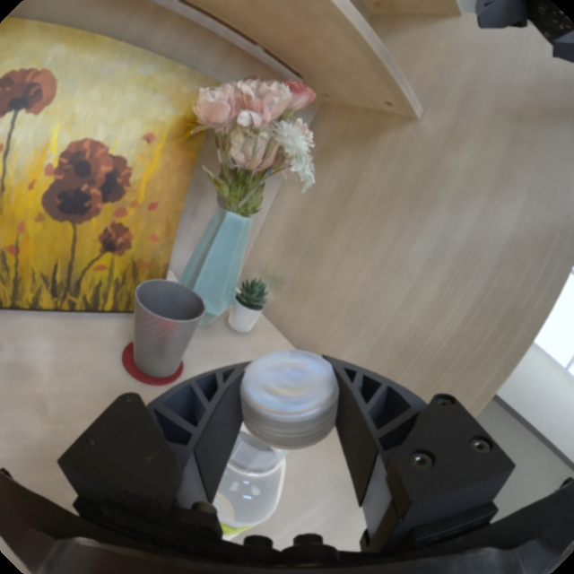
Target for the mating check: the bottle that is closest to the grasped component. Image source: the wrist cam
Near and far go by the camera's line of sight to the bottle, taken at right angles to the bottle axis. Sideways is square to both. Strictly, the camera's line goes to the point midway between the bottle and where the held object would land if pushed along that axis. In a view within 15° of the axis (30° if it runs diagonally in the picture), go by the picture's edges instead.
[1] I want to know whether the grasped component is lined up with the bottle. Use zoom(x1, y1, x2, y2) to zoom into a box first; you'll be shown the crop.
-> zoom(210, 330, 370, 490)
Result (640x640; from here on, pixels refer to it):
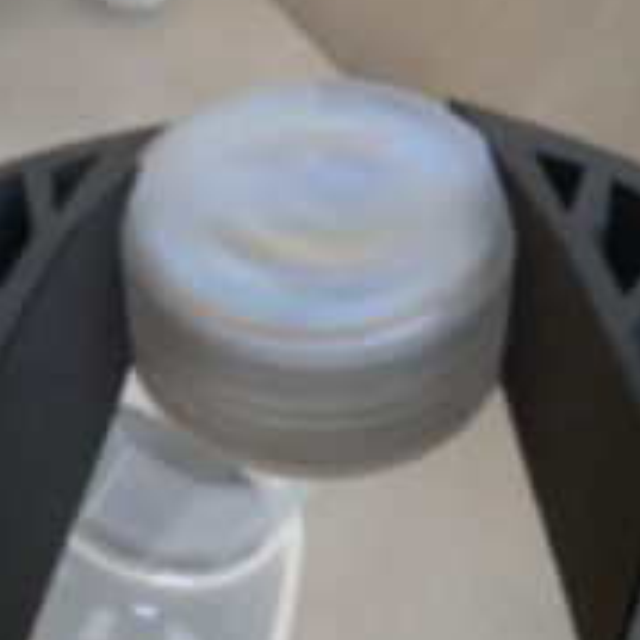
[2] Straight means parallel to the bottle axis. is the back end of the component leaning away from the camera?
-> no
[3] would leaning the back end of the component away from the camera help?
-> yes
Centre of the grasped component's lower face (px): (318, 326)
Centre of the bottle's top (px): (215, 372)
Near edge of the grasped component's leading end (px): (241, 472)
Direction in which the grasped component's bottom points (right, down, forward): [0.00, 0.92, 0.39]
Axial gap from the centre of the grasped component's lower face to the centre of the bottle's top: 14.5 mm
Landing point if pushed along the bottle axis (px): (265, 400)
